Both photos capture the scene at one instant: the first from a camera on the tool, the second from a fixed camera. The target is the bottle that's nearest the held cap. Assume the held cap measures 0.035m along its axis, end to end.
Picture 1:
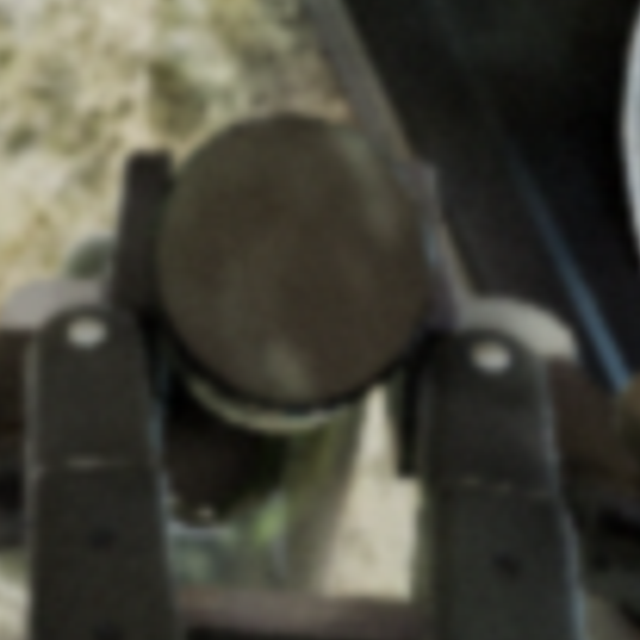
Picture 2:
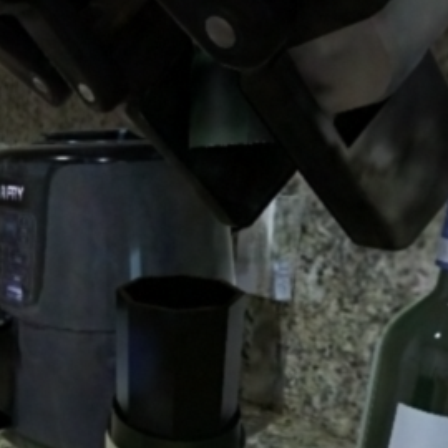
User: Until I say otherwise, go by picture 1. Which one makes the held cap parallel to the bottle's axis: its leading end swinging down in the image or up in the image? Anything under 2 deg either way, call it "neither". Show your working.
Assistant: Leading end at (276,301)
30 mm back along its center line: (290,261)
If it were straight, that would be at (304,268)
The difference has a component of 6.7 px up in the image
At about 9.56 px/mm, that's 6.7 / 9.56 = 0.7 mm
Its rear end leans asin(0.7 / 30) = 1° that way, so its leading end points down in the image
So: neither

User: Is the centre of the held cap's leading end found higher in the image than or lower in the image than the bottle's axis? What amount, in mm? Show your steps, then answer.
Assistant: Leading end at (276,301), bottle at (208,429)
Gap along the axis ≈ 27.4 mm
Pushed straight on, it lands at (257,322)
Its miss has a component of 106.8 px up in the image
Scale that way ≈ 7.33 px/mm
Offset = 106.8 / 7.33 = 14.6 mm
So: 14.6 mm higher

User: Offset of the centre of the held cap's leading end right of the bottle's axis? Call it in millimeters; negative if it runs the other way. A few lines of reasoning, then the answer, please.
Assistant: Leading end at (276,301), bottle at (208,429)
Gap along the axis ≈ 27.4 mm
Pushed straight on, it lands at (257,322)
Its miss has a component of 50.3 px right
Scale that way ≈ 6.72 px/mm
Offset = 50.3 / 6.72 = 7.5 mm
So: 7.5

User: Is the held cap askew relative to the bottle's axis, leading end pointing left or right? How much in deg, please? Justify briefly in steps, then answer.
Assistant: Leading end at (276,301)
30 mm back along its center line: (290,261)
If it were straight, that would be at (304,268)
The difference has a component of 14.5 px left
At about 9.08 px/mm, that's 14.5 / 9.08 = 1.6 mm
Its rear end leans asin(1.6 / 30) = 3° that way, so its leading end points right
So: 3 deg right
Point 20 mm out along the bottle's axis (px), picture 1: (216,425)
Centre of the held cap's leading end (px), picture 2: (277,144)
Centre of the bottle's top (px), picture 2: (179,290)
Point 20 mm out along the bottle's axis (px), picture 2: (182,189)
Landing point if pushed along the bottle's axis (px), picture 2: (263,289)

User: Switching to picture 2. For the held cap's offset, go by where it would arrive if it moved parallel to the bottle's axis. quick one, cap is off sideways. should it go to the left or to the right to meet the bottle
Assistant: to the left

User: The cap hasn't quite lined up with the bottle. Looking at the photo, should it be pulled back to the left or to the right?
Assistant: It should be pulled back to the left.
